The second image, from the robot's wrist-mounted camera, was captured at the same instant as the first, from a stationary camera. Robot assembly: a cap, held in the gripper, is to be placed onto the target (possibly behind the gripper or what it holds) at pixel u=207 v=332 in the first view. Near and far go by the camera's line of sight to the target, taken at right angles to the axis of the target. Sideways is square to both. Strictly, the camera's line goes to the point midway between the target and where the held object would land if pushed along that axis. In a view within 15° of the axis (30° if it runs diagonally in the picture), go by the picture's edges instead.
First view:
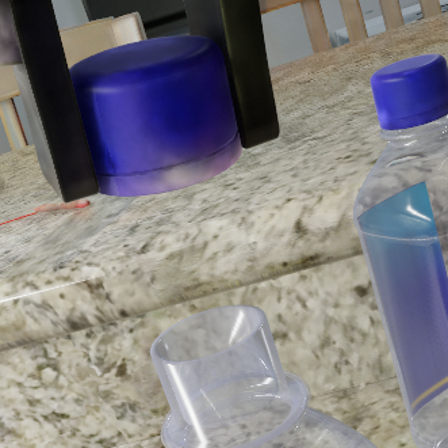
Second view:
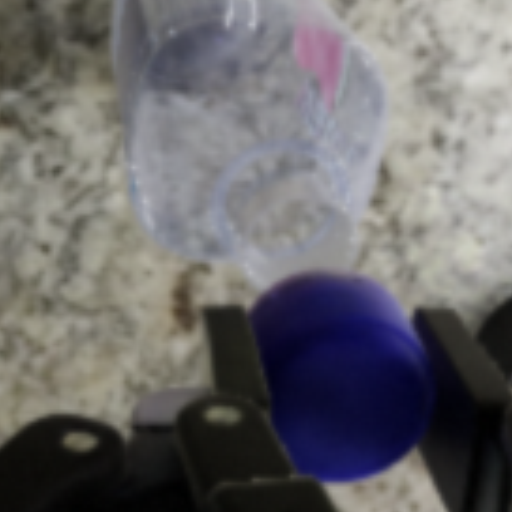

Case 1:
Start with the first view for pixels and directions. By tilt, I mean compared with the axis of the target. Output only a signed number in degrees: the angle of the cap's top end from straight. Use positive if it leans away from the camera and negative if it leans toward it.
-7

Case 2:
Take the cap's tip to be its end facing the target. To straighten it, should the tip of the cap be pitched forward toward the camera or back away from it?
The tip should be pitched forward toward the camera.

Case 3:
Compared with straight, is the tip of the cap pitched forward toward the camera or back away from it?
The tip is pitched back away from the camera.

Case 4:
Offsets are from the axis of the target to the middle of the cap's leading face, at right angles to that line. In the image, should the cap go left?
Yes

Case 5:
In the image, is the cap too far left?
No

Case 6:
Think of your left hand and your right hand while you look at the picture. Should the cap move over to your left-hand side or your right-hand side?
It should move over to the left-hand side.

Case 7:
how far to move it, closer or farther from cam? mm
closer, 1.7 mm

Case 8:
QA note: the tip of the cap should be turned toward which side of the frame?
Right

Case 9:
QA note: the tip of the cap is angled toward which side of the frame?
Left

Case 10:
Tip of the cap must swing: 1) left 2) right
2
